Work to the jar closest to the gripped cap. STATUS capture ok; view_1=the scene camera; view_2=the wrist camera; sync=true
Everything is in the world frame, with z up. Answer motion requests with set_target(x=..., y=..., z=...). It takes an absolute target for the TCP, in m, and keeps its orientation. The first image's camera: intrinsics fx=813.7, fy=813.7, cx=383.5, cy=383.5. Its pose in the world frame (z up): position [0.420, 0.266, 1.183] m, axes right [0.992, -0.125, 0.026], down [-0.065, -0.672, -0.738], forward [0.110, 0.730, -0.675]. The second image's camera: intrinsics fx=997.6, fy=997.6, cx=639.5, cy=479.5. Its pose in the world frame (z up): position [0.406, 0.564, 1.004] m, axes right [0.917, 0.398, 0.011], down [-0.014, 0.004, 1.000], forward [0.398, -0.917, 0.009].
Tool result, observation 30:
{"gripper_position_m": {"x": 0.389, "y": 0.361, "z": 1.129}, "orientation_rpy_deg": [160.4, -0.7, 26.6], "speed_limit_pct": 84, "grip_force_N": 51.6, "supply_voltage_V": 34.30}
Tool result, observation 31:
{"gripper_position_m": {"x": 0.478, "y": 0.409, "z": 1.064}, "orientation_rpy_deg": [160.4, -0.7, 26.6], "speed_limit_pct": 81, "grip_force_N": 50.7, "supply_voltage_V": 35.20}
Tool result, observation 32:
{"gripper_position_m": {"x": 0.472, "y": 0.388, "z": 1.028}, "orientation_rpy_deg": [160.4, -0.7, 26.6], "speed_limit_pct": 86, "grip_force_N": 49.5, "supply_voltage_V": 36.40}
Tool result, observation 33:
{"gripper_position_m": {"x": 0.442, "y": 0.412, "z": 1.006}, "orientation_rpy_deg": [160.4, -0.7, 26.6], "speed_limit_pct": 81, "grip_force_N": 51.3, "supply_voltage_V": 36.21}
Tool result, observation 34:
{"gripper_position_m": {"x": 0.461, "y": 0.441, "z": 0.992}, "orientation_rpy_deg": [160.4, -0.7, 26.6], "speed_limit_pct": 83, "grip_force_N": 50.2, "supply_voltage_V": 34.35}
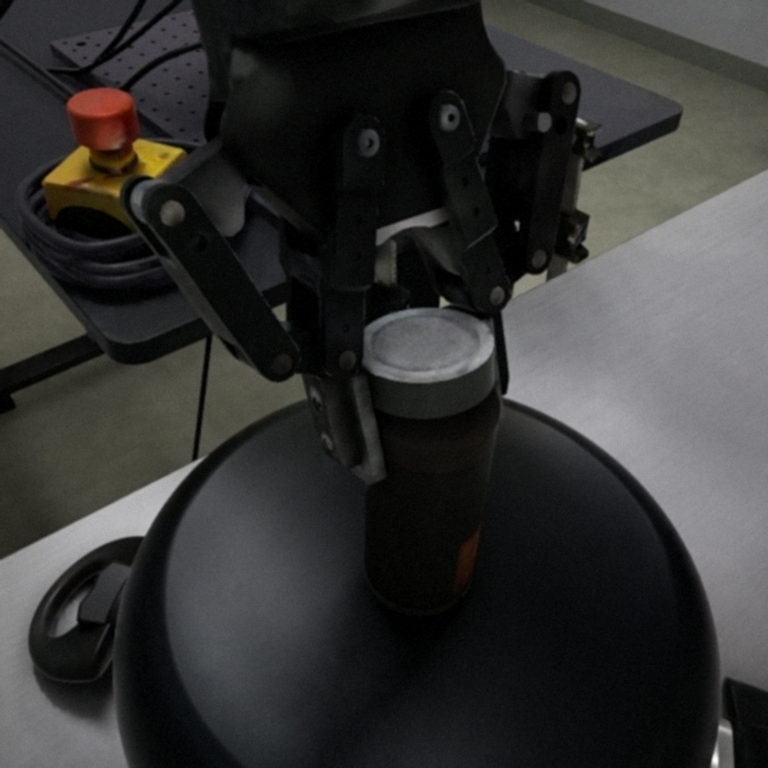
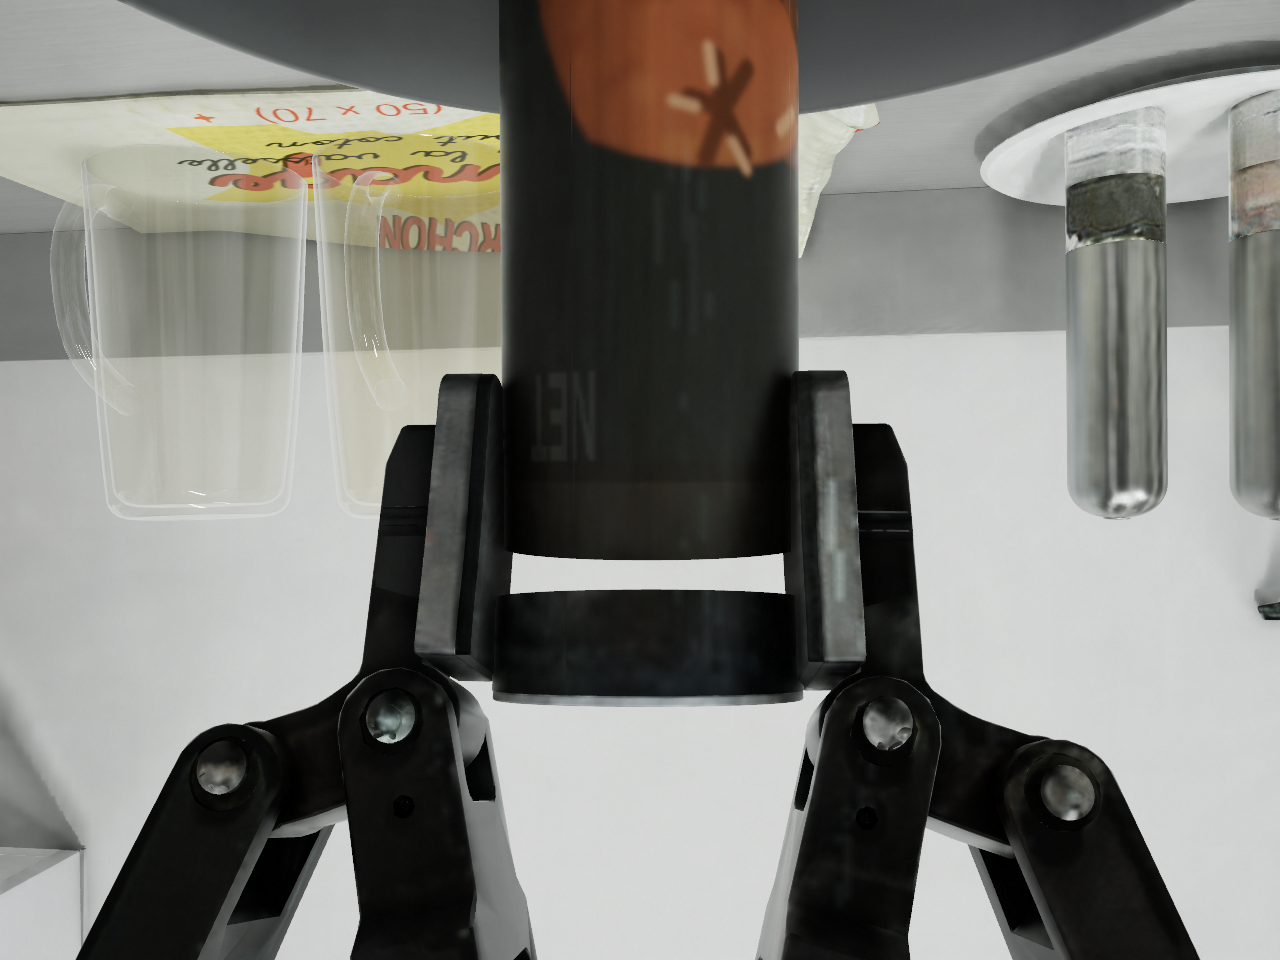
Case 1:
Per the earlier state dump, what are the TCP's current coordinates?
{"x": 0.461, "y": 0.441, "z": 0.992}
